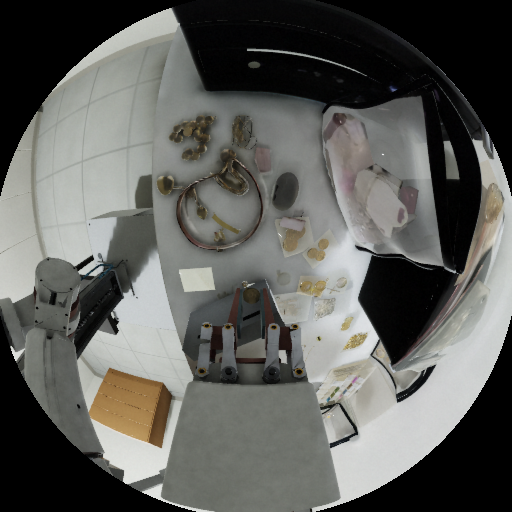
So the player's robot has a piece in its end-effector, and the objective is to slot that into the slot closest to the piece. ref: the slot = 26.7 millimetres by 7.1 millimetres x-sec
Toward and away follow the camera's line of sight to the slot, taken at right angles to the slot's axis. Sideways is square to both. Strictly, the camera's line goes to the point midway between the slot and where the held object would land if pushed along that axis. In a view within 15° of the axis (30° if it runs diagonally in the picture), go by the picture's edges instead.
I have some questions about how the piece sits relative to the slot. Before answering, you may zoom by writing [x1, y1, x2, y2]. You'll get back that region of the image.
[200, 250, 300, 350]
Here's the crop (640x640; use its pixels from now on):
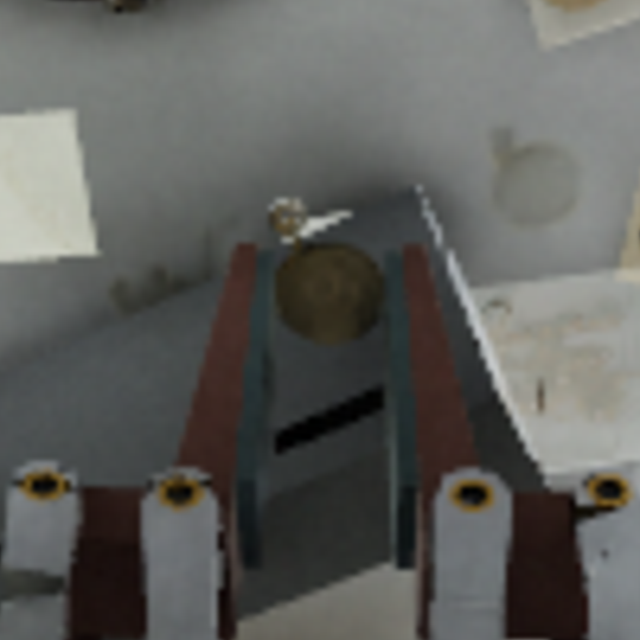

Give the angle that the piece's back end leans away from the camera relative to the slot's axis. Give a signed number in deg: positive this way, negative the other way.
+7.1

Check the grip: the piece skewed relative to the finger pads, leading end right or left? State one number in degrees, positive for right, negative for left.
+25.3
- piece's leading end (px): [354, 340]
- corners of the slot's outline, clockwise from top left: [271, 433], [394, 379], [400, 401], [274, 456]
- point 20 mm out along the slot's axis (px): [288, 346]
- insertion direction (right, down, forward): [0.41, 0.83, 0.38]
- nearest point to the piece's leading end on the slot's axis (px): [306, 375]
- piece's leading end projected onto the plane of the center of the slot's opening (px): [380, 384]
